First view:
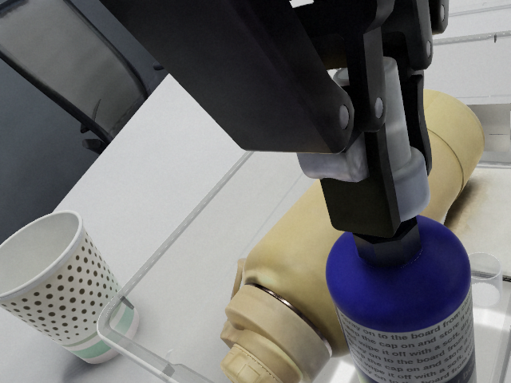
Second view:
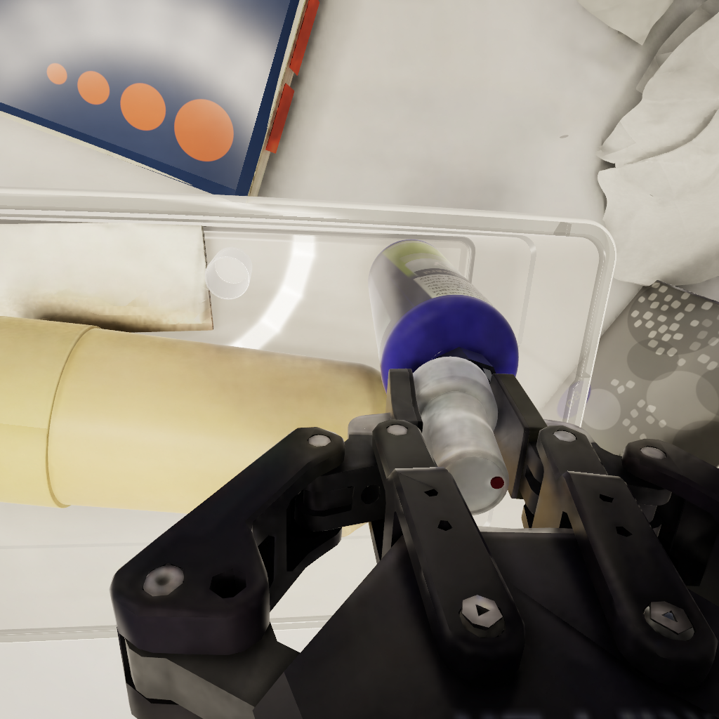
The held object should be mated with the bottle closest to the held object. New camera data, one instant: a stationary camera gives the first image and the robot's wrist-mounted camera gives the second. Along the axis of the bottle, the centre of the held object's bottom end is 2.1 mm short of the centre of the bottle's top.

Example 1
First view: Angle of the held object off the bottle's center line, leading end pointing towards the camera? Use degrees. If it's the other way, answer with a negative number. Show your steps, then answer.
If it were straight, the held object would be seen about 49° from end-on
It's seen about 55° from end-on
Its rear end leans 55 - 49 = 6° away from the camera, so its leading end points towards the camera
=> 6

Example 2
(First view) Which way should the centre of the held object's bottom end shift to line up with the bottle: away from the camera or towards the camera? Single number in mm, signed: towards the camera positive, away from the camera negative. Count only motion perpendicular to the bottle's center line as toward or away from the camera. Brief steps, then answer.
The first view: leading end at (387, 200), bottle at (382, 219)
The second view: leading end at (446, 396), bottle at (468, 391)
Let g be the gap along the axis, d the offset away from the first view's camera, and s the offset to the right in the first view
s ≈ 3.2 mm
In the first view it looks 6.3 mm out along the axis: 0.73 g + 0.69 d - 0.01 s = 6.3
In the second view it looks -6.3 mm across the axis (right is positive): -0.98 d + 0.19 s = -6.3
Solving: g = 2.0 mm, d = 7.0 mm
=> 7.0

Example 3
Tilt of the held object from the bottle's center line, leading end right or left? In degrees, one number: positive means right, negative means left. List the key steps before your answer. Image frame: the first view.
Leading end at (387, 200)
10 mm back along its center line: (383, 176)
If it were straight, that would be at (383, 178)
The difference has a component of 0.5 px right
At about 3.09 px/mm, that's 0.5 / 3.09 = 0.2 mm
Its rear end leans asin(0.2 / 10) = 1° that way, so its leading end points left
=> -1

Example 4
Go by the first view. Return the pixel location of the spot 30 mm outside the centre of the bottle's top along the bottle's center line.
(365, 149)

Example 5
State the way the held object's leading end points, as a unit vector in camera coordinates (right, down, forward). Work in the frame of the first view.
[0.32, 0.82, 0.48]

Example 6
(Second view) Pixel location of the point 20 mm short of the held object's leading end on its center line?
(457, 427)

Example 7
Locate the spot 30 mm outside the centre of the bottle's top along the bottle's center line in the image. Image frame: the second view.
(501, 436)

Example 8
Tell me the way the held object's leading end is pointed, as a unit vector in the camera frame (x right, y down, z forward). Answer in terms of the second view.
[-0.01, -0.39, 0.92]

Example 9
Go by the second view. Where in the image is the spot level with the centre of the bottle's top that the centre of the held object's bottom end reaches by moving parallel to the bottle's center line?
(445, 393)

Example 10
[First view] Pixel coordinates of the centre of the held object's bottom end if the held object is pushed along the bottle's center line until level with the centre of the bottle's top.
(388, 204)

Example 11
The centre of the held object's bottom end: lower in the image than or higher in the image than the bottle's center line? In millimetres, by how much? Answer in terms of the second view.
0.2 mm lower
